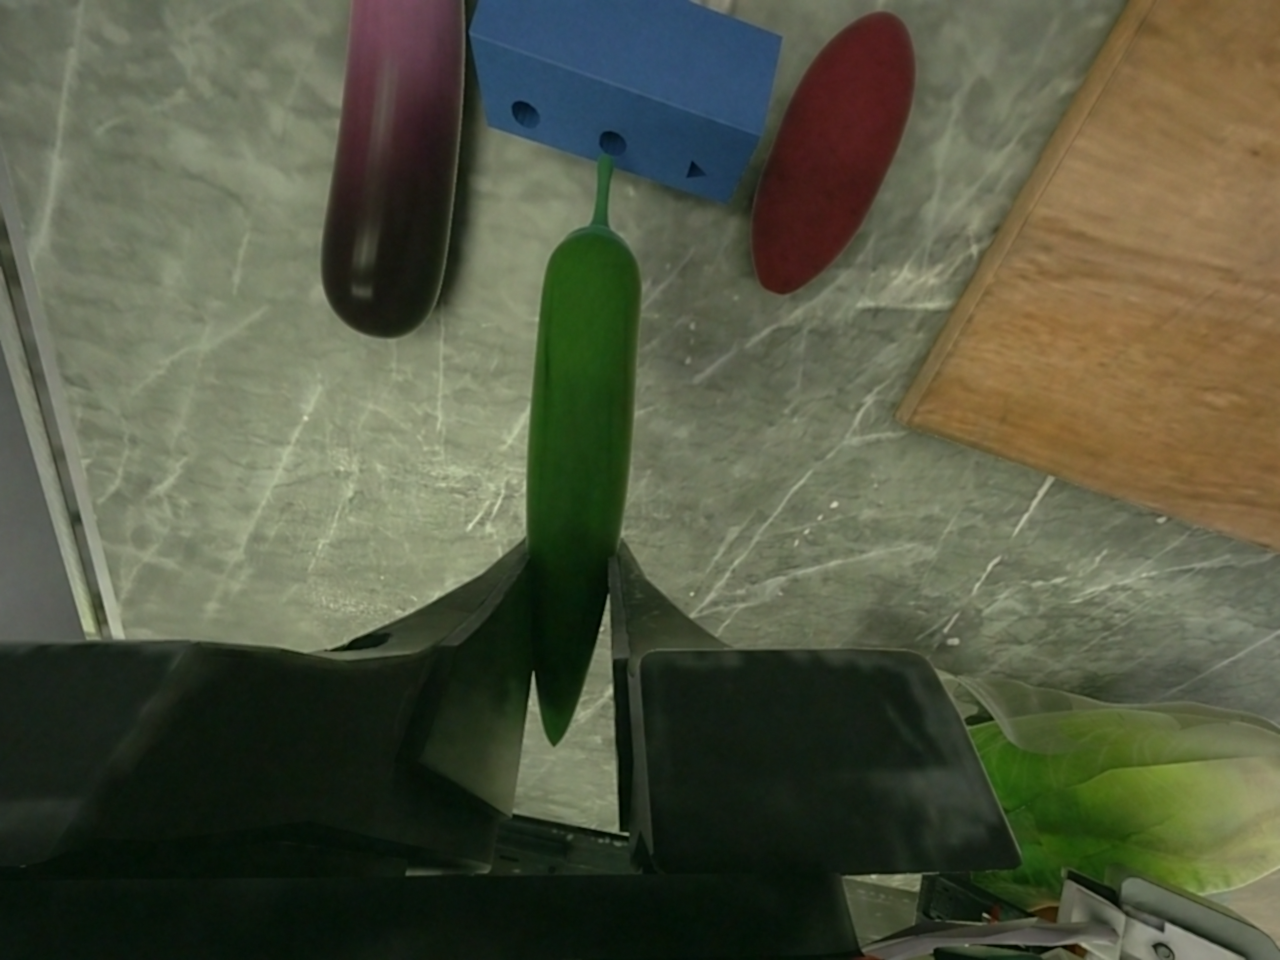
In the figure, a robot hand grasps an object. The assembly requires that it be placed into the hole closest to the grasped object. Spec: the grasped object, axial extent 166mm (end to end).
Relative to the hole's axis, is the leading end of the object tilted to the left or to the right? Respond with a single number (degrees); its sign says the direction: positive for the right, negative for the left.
-9

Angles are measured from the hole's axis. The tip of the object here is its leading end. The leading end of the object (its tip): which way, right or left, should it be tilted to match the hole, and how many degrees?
Right, 9°

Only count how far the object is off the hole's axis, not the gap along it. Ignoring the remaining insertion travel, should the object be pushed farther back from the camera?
Yes.

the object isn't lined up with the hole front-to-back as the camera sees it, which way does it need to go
back, away from the camera

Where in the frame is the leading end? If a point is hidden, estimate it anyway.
(605, 159)

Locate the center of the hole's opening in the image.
(612, 144)

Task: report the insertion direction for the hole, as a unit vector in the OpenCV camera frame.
[0.21, -0.97, 0.13]

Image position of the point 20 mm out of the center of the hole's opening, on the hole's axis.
(597, 203)

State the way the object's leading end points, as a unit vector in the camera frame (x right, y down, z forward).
[0.07, -0.99, 0.10]

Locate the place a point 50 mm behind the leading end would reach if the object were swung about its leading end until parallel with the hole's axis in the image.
(565, 318)

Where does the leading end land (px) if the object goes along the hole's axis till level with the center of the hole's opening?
(612, 133)
